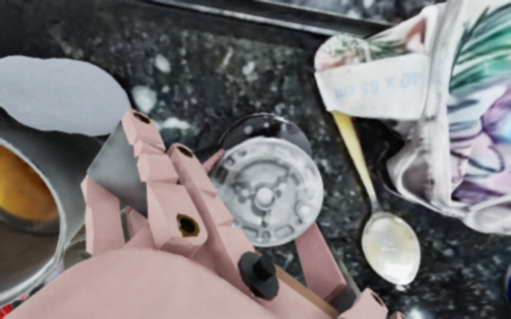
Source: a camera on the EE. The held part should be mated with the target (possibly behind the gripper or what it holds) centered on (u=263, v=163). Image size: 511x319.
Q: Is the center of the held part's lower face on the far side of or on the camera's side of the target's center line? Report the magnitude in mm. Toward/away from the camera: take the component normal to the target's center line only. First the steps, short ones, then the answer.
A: Leading end at (264,189), target at (263,163)
Gap along the axis ≈ 4.6 mm
Pushed straight on, it lands at (264,186)
Its miss has a component of 23.2 px away from the camera
Scale that way ≈ 1.28 px/mm
Offset = 23.2 / 1.28 = 18.1 mm
Answer: far side, 18.1 mm
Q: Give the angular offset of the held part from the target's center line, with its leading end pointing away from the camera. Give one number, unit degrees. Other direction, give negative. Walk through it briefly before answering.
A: If it were straight, the held part would be seen about 25° from end-on
It's seen about 21° from end-on
Its tail end leans 25 - 21 = 4° towards the camera, so its leading end points away from the camera
Answer: 4
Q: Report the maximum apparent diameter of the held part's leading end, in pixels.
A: 108 px
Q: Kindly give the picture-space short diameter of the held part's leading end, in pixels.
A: 101 px
